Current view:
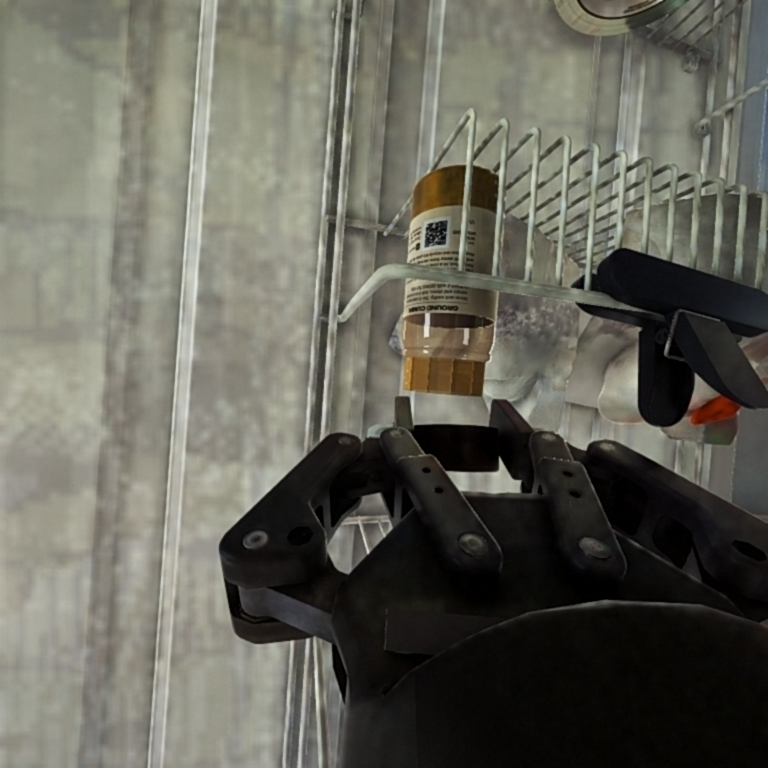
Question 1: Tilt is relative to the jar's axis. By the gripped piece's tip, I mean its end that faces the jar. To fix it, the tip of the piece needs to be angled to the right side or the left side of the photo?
It needs to be angled to the right side.
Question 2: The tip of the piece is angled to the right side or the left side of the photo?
It is angled to the left side.
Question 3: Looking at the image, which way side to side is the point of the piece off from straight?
Left
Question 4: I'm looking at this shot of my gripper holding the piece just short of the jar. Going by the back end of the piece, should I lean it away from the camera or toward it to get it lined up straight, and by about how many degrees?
Away from the camera, 13°
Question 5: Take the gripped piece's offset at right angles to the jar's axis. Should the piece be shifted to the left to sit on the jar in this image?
Yes
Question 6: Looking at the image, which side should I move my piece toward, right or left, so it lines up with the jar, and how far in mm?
Left, 5.3 mm
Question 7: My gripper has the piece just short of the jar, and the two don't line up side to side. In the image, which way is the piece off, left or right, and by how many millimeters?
Right, 5.3 mm
